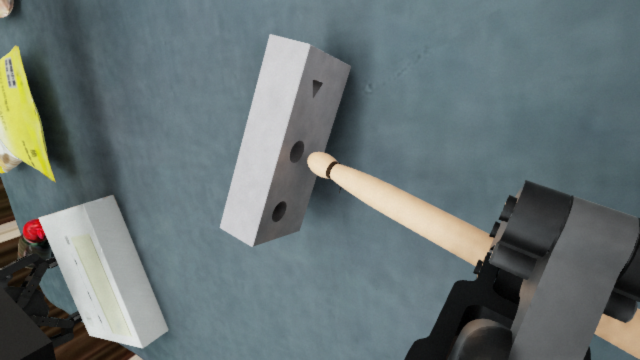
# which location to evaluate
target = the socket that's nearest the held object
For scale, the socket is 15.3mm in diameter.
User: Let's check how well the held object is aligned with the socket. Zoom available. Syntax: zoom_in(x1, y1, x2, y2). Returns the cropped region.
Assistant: zoom_in(270, 110, 390, 230)
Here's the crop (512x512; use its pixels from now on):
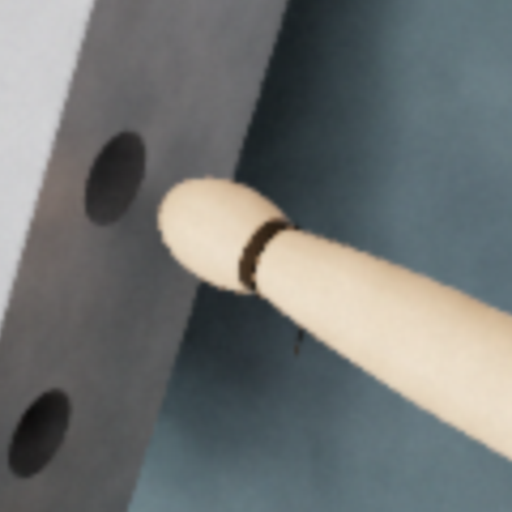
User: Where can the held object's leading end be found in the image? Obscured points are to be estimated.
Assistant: [170, 203]
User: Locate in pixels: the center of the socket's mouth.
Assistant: [115, 178]
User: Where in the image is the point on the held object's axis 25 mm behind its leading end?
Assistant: [296, 271]
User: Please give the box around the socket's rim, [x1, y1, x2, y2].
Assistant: [84, 130, 145, 226]
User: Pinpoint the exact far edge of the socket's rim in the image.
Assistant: [139, 188]
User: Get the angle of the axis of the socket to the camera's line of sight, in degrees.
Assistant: 60
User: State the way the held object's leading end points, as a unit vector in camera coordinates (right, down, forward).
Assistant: [-0.71, -0.41, 0.58]
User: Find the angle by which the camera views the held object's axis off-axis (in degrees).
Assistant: 52
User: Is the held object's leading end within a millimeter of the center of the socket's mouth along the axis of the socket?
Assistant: no
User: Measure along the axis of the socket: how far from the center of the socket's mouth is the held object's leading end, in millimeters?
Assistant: 11.7 mm
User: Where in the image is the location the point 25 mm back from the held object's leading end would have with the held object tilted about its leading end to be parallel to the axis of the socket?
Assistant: [316, 264]
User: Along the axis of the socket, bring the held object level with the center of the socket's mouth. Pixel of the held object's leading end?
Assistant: [106, 177]
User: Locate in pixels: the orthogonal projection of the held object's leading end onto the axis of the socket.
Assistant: [179, 205]
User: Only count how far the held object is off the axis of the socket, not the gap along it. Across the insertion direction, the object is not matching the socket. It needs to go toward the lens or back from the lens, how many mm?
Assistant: Back from the lens, 2.8 mm.
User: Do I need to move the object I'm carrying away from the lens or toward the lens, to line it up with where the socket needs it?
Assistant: I need to move it away from the lens.
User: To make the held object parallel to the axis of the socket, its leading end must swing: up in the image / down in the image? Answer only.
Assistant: down
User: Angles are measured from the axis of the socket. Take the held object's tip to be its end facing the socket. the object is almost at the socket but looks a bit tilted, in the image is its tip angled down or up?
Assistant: its tip is angled up.
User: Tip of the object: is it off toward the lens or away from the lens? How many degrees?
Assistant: Away from the lens, 10°
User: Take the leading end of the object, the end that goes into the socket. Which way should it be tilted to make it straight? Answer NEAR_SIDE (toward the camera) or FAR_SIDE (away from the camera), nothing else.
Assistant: NEAR_SIDE
